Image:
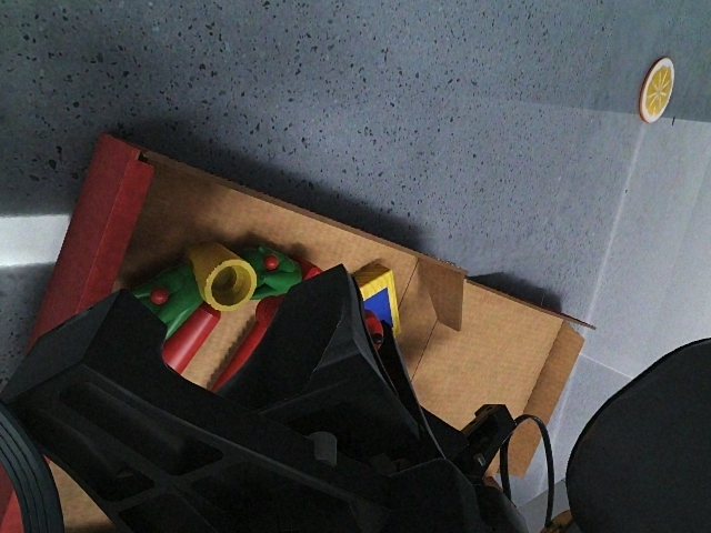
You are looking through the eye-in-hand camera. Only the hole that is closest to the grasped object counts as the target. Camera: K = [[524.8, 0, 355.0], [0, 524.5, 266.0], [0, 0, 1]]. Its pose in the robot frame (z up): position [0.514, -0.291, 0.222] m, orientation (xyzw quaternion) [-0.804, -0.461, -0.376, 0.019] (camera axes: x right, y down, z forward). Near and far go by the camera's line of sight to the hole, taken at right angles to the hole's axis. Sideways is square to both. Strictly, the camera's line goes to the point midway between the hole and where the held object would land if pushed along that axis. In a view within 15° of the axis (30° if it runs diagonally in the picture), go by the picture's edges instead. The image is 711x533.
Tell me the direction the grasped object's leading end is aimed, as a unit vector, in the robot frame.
[0.15, -0.19, -0.97]
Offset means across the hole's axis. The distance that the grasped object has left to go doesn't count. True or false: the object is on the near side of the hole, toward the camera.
True
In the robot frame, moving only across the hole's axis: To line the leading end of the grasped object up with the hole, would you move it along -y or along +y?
+y
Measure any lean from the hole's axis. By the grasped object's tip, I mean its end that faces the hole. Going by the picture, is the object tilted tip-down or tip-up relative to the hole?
tip-down
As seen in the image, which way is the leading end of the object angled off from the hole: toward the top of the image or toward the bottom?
bottom
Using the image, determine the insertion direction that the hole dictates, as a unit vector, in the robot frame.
[0.00, 0.00, -1.00]
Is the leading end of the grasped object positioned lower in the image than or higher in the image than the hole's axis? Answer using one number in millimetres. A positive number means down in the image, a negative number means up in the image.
-0.5
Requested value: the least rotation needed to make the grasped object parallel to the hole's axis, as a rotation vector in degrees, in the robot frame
[11, 9, 0]
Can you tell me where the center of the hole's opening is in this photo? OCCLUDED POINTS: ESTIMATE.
[231, 285]
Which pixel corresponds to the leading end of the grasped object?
[267, 311]
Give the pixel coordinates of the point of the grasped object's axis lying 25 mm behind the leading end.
[310, 321]
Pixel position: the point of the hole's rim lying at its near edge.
[216, 274]
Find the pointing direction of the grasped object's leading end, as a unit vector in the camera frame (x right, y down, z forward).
[-0.70, -0.09, 0.71]
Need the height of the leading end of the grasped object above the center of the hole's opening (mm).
35.6
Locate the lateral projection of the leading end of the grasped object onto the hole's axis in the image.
[274, 317]
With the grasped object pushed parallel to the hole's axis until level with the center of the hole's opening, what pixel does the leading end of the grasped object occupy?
[225, 279]
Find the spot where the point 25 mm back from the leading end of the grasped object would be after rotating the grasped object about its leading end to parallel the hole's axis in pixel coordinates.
[304, 338]
